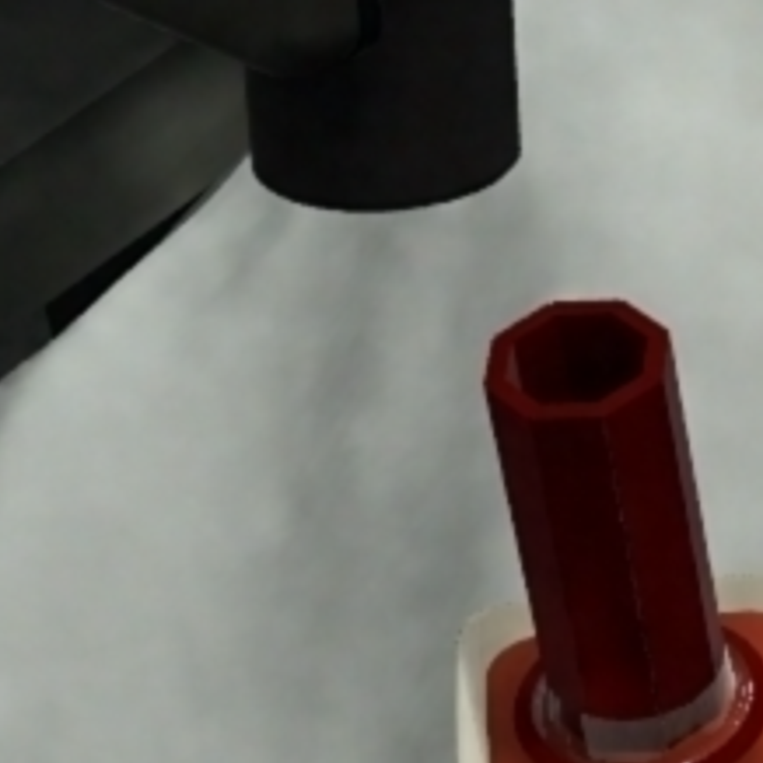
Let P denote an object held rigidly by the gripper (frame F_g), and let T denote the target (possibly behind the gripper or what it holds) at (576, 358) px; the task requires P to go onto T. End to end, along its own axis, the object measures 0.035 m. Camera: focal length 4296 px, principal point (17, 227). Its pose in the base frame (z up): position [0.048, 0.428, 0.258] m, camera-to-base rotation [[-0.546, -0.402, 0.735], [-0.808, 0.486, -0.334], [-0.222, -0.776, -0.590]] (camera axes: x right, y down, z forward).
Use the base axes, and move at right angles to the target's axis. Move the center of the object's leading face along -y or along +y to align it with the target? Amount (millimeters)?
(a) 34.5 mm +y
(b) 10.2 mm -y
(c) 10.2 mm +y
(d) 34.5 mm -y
b

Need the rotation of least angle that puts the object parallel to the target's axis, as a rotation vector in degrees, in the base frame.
[-13, -7, 0]

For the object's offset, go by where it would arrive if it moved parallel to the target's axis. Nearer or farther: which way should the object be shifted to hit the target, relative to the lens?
Farther

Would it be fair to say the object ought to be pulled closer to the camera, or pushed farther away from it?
pushed

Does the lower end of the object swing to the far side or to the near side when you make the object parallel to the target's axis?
Far side

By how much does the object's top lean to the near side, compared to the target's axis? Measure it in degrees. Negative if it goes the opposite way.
-13

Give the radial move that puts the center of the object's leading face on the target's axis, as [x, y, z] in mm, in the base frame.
[-1.3, -10.2, 0.0]

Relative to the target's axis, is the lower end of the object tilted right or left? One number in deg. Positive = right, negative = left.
-7

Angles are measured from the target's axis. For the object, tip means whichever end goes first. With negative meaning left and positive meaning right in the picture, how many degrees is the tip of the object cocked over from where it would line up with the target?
-7°

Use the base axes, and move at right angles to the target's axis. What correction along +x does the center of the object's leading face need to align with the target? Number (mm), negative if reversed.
-1.3

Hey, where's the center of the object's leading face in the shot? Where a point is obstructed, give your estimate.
(385, 159)

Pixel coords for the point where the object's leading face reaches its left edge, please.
(251, 171)

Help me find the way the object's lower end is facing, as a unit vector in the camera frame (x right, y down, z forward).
[0.10, 0.91, 0.40]

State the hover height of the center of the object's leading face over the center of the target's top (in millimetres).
22.3

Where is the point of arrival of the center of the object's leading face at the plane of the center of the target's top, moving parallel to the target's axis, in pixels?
(444, 427)
